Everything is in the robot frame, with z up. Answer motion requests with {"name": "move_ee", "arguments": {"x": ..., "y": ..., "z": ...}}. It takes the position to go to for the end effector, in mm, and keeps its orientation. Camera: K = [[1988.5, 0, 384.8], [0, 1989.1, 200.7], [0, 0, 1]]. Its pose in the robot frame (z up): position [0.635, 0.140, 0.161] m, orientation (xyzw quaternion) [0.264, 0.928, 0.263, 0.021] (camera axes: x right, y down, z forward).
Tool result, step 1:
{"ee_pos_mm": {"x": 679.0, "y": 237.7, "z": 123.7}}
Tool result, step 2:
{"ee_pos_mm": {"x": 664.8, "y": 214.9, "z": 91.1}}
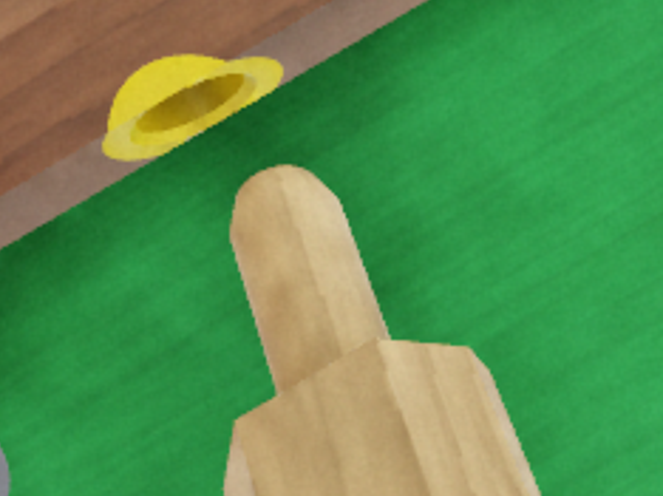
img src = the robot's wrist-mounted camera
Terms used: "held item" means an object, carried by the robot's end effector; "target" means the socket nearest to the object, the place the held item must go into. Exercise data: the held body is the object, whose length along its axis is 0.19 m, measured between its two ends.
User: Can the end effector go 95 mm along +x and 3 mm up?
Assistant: {"name": "move_ee", "arguments": {"x": 759.8, "y": 214.9, "z": 94.1}}
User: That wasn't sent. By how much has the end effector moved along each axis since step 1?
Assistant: {"x": -14.2, "y": -22.8, "z": -32.6}
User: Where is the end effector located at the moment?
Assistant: {"x": 664.8, "y": 214.9, "z": 91.1}
